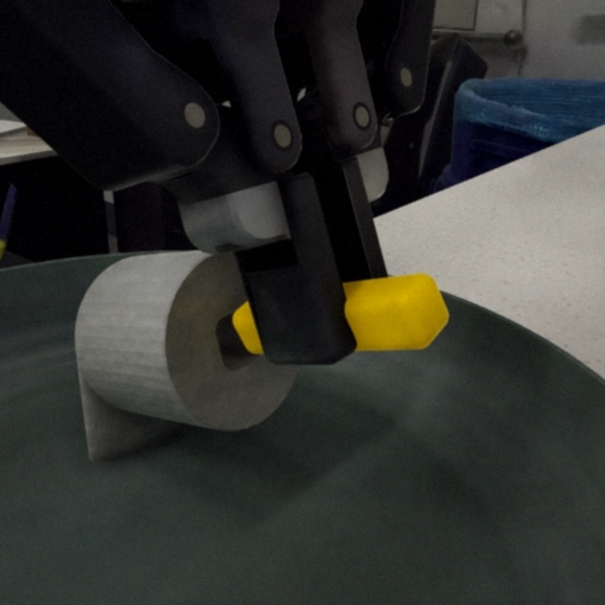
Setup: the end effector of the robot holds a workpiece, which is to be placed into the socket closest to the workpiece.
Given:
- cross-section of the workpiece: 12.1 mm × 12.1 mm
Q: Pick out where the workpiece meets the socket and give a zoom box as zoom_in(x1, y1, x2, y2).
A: zoom_in(100, 160, 400, 460)
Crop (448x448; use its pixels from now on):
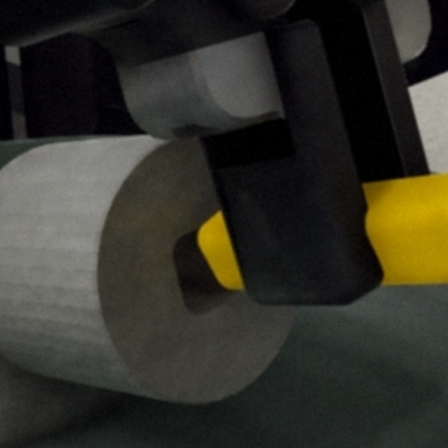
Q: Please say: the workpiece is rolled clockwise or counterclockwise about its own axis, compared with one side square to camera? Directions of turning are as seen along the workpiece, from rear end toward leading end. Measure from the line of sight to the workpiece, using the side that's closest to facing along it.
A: counterclockwise
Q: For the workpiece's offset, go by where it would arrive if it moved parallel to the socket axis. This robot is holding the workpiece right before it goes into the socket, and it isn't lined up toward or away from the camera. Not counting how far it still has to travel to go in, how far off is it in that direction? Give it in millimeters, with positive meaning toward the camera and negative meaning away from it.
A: +3.4 mm
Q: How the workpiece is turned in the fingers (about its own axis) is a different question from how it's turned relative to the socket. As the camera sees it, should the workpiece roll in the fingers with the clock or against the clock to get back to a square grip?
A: with the clock
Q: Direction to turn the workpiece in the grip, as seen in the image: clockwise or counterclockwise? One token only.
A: clockwise
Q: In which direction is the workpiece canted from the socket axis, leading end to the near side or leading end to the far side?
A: far side
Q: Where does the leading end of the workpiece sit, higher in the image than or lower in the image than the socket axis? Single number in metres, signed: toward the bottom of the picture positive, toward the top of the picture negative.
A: -0.0038
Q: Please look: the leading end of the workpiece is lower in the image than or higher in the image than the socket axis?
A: higher
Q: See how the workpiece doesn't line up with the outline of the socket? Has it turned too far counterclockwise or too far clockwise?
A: counterclockwise
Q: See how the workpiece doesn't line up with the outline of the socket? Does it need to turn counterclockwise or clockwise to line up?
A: clockwise
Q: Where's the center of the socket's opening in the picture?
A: (209, 267)
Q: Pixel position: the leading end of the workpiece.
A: (225, 244)
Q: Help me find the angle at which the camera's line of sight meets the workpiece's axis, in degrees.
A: 40°
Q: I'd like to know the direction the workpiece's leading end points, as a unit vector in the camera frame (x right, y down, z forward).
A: [-0.69, 0.07, 0.72]
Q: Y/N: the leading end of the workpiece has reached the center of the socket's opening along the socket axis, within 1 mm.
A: no
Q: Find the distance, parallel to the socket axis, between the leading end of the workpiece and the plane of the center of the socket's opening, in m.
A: 0.0076 m
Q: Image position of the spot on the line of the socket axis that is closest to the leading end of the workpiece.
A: (240, 269)
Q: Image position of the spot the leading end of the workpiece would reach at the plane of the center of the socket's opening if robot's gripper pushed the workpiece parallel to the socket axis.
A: (195, 243)
